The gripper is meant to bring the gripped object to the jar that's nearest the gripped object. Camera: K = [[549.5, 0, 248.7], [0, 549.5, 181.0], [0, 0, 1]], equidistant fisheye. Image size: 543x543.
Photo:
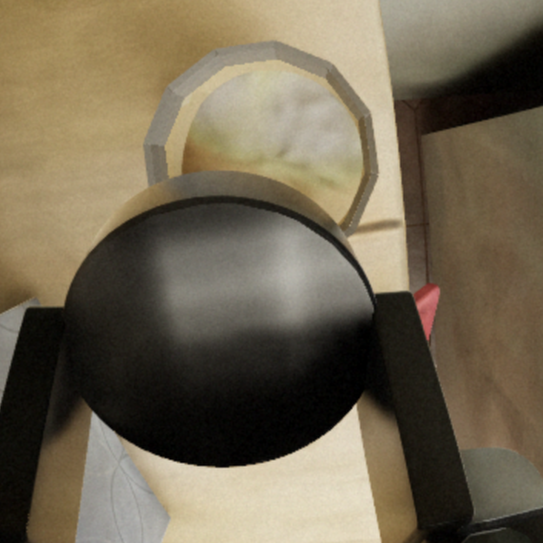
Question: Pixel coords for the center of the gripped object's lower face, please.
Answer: (220, 309)

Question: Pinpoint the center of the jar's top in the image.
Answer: (259, 158)

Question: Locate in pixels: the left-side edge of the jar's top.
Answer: (142, 158)

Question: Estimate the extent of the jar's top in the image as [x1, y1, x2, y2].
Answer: [144, 42, 376, 274]

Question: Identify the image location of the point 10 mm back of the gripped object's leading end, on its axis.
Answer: (220, 339)

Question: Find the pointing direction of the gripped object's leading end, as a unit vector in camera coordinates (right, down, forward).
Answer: [-0.04, -0.25, 0.97]

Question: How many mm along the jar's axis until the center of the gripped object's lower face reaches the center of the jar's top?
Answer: Can't tell exactly when looking along the axis: roughly 3 to 14 mm. A look from the side would help.

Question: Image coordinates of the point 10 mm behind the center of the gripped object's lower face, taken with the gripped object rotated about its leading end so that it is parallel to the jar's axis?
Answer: (211, 325)

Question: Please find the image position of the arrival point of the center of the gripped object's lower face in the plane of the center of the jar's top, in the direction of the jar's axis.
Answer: (226, 300)

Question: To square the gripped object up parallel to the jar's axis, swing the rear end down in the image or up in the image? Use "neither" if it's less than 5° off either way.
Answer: Up

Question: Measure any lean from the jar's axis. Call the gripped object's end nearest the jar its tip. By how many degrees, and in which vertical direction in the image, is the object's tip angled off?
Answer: 13° up

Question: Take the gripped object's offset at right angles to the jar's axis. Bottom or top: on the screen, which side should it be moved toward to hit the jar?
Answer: top

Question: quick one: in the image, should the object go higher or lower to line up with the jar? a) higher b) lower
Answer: a

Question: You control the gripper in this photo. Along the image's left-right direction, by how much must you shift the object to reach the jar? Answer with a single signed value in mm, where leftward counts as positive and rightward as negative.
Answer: -5.9 mm

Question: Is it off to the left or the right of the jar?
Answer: left
